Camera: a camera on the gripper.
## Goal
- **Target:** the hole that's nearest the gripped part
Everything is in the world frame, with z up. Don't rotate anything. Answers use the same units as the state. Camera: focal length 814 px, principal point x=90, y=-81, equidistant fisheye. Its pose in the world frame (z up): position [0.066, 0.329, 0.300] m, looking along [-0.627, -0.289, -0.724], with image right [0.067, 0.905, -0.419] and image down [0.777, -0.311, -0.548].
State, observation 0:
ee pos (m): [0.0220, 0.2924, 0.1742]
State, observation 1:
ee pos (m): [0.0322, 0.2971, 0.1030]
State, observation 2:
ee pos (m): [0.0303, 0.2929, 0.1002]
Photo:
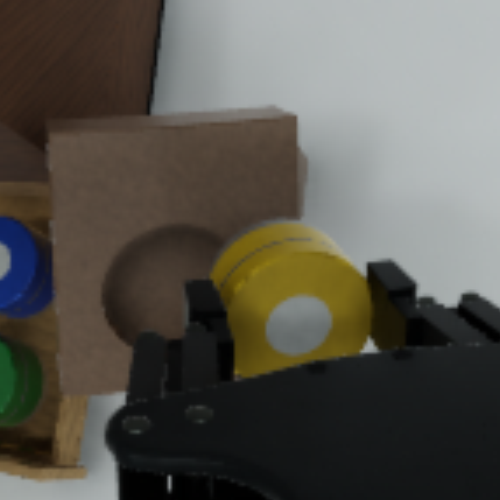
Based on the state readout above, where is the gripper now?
[0.0303, 0.2929, 0.1002]
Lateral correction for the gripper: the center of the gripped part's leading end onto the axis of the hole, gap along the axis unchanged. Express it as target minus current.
[0.0099, -0.0220, 0.0043]
